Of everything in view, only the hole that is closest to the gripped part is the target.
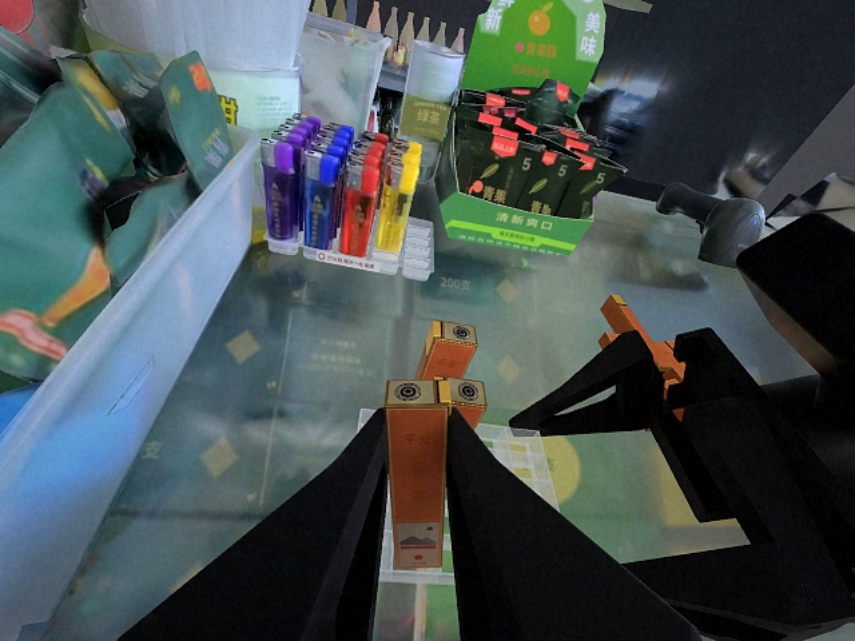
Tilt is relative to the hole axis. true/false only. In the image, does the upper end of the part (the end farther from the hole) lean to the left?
true

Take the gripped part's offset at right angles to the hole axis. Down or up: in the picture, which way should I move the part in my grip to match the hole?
up

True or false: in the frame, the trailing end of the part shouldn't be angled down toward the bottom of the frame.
False
